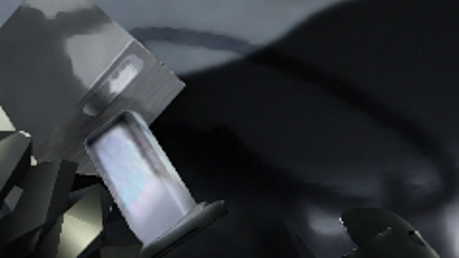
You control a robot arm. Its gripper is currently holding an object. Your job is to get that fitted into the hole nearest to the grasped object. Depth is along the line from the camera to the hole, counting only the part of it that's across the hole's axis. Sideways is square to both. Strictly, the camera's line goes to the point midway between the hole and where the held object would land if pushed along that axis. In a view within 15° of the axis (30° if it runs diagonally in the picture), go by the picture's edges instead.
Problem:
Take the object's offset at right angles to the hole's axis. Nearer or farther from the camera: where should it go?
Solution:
farther
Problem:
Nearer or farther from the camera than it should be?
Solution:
nearer
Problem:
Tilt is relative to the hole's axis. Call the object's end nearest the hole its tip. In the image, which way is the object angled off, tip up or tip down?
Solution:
Tip up
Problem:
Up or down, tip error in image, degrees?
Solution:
Up 13.3°
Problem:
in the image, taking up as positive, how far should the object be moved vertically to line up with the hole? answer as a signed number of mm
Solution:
+9 mm
